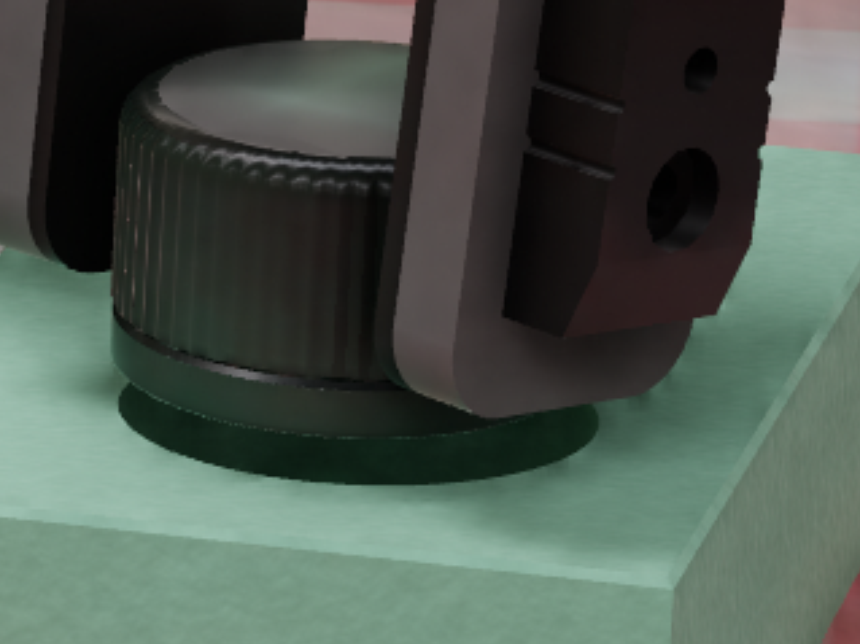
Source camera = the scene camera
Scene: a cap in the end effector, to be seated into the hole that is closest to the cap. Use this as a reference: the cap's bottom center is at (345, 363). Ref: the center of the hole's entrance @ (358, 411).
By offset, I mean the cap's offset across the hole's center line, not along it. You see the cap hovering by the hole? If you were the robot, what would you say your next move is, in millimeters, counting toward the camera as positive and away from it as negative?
-1 mm

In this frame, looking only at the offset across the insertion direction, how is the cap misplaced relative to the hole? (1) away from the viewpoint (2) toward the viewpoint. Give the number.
2

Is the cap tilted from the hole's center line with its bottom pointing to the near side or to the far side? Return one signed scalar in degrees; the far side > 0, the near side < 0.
+1

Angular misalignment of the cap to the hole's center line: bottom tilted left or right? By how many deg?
0°

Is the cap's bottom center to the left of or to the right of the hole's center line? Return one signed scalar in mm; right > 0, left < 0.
-1

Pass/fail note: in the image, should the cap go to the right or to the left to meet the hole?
To the right

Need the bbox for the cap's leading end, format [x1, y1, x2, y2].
[111, 289, 578, 440]

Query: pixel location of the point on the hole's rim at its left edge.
(117, 401)

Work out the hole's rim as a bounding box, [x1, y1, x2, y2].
[118, 341, 599, 485]

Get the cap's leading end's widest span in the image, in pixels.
468

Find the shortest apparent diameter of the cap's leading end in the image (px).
149

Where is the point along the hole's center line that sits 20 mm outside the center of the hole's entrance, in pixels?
(371, 107)

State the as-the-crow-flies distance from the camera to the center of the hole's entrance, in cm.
51.9 cm

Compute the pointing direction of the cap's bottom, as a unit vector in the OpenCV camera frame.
[-0.05, 0.94, 0.33]

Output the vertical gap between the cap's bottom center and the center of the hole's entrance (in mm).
4

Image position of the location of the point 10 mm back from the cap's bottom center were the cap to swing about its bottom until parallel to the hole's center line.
(351, 211)

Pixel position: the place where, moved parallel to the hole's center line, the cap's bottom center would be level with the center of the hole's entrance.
(343, 417)
